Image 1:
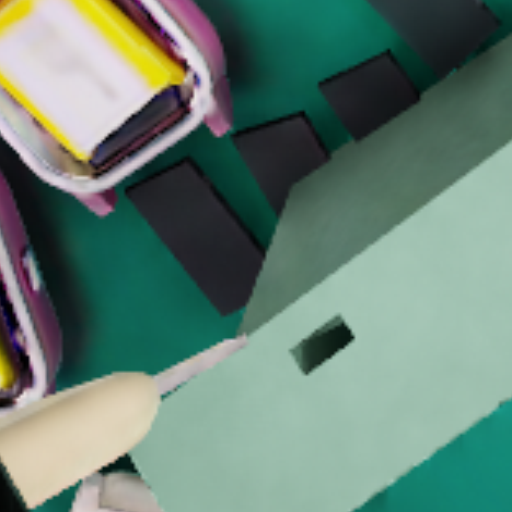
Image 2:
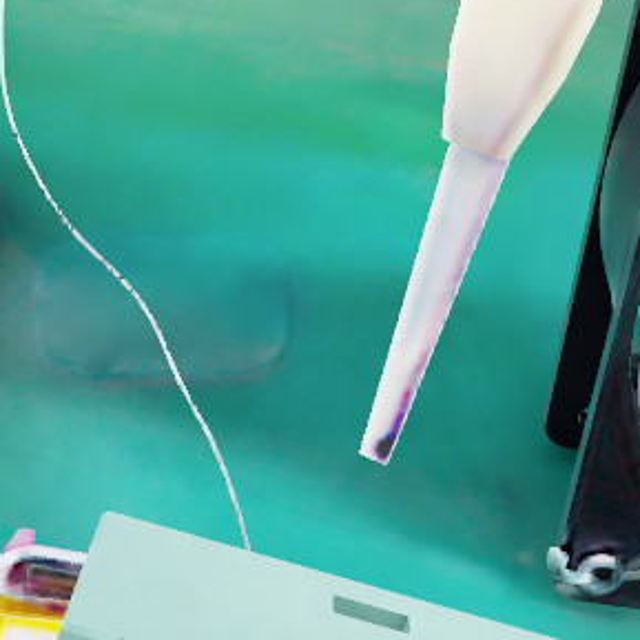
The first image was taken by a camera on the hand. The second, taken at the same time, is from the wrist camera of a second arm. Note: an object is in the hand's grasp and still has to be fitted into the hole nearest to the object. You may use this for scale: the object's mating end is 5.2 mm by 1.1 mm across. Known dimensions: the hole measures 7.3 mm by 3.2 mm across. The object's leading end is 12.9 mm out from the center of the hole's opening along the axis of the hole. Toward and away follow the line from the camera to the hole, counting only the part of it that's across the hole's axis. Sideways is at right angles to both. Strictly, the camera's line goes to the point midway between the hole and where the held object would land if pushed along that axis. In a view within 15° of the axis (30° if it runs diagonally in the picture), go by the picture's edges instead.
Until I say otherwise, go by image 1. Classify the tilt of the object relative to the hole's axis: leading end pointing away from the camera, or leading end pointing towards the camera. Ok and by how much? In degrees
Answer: Away, 1.0 degrees
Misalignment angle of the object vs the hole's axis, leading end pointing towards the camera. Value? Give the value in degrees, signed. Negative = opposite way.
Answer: -1.0
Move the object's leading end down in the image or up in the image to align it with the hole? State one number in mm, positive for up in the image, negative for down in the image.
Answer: -4
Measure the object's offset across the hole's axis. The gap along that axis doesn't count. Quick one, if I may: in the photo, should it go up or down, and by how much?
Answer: Down, 4 mm
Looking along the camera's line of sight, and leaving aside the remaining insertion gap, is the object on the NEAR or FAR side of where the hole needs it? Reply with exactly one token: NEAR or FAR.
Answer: FAR
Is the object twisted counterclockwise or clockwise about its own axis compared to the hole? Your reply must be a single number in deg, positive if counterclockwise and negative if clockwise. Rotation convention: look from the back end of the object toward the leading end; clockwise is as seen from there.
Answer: -16.1
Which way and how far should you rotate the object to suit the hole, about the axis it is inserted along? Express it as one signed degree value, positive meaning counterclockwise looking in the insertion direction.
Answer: +16.1°
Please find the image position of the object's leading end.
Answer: [236, 343]
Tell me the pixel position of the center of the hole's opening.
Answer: [322, 344]
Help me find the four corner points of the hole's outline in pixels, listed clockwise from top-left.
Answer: [288, 350], [339, 312], [356, 338], [305, 376]
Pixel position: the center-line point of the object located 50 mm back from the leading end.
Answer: [46, 444]
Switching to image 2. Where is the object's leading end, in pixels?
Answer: [373, 458]
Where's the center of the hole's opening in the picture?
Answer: [371, 614]
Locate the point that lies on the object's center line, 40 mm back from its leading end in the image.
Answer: [514, 45]
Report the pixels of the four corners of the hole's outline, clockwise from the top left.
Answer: [332, 594], [408, 616], [410, 634], [332, 612]
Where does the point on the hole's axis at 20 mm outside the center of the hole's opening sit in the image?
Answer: [435, 418]
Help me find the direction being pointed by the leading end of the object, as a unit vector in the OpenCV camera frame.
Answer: [-0.27, 0.93, 0.26]
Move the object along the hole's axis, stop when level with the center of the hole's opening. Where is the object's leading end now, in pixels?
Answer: [335, 579]
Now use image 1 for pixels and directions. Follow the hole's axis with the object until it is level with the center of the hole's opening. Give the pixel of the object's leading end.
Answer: [274, 325]
